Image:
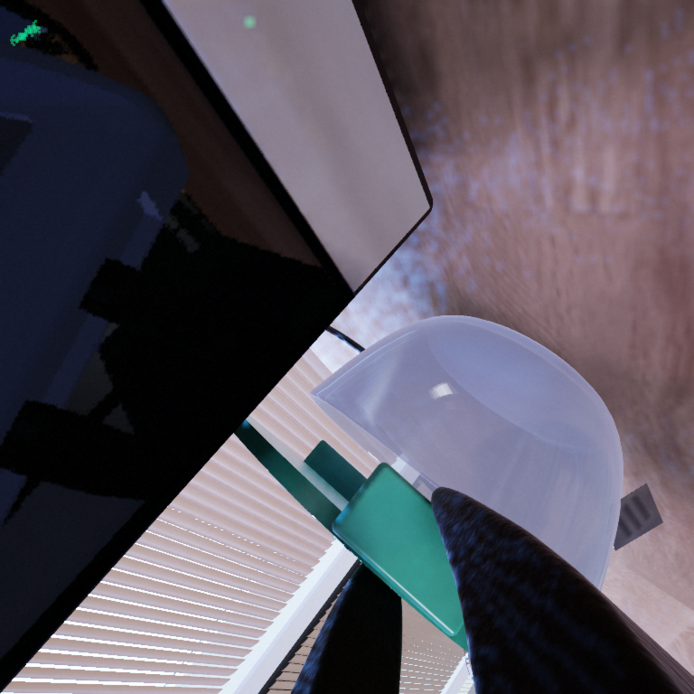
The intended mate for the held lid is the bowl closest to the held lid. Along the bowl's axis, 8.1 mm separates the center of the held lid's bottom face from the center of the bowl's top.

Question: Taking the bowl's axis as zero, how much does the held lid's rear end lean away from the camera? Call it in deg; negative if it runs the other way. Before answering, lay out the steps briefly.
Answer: If it were straight, the held lid would be seen about 89° from end-on
It's seen about 86° from end-on
Its rear end leans 89 - 86 = 3° closer to the camera, so its leading end points farther from the camera
Answer: -3
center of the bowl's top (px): (425, 494)
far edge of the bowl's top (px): (416, 495)
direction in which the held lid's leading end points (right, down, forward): [0.65, -0.72, 0.26]
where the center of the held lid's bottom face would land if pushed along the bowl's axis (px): (387, 462)
